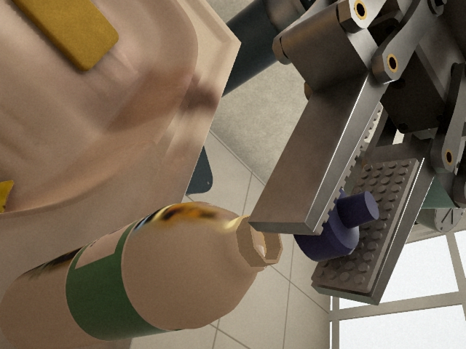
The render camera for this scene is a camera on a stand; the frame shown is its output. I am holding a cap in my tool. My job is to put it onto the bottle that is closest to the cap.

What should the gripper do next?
Move the cap 2 mm away from the viewer. Then push it straight on.
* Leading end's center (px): [309, 224]
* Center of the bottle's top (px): [267, 237]
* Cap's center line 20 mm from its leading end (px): [365, 206]
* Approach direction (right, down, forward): [-0.74, 0.35, 0.58]
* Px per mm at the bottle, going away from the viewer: 1.5
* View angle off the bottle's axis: 56°
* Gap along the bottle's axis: 20 mm
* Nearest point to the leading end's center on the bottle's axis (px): [312, 223]
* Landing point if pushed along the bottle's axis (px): [263, 238]
